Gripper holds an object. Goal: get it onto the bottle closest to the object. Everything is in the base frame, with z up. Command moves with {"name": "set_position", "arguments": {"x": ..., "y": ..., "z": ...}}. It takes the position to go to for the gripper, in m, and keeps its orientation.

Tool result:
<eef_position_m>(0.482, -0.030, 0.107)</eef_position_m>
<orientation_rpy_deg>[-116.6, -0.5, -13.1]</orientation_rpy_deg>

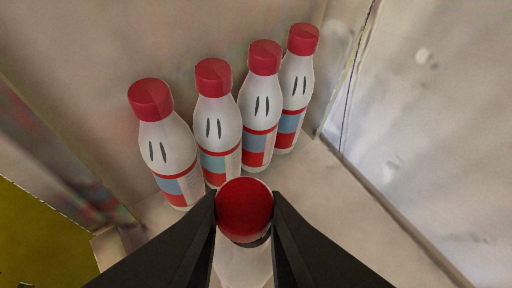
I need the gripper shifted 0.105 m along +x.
{"name": "set_position", "arguments": {"x": 0.587, "y": -0.030, "z": 0.107}}
